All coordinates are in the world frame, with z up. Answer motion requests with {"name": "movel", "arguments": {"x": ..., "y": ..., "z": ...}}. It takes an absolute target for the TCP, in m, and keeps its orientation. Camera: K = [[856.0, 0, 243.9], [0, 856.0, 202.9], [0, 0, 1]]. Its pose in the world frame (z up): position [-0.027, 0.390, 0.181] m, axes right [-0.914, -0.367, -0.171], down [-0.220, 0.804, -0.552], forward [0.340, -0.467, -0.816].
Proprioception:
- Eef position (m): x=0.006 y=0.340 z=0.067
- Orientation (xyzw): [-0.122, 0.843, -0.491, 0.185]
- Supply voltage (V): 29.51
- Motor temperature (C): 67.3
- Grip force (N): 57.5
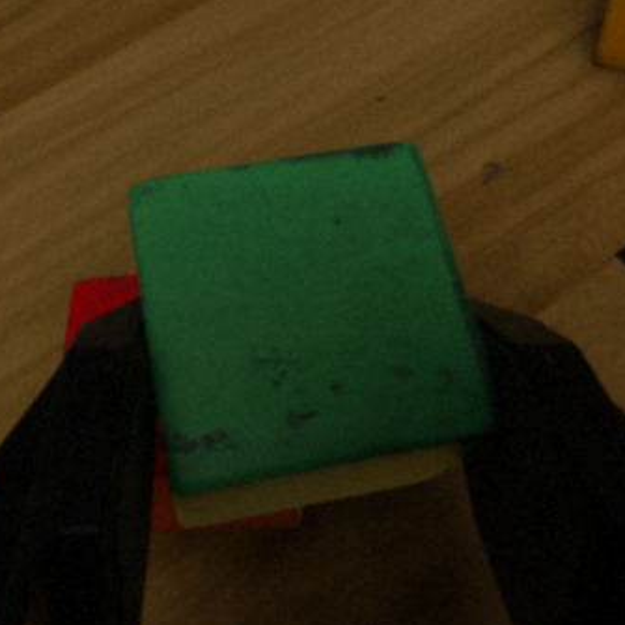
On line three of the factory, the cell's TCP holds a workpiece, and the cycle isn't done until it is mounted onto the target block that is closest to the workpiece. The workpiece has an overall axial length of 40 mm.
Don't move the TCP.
{"name": "movel", "arguments": {"x": 0.006, "y": 0.340, "z": 0.067}}
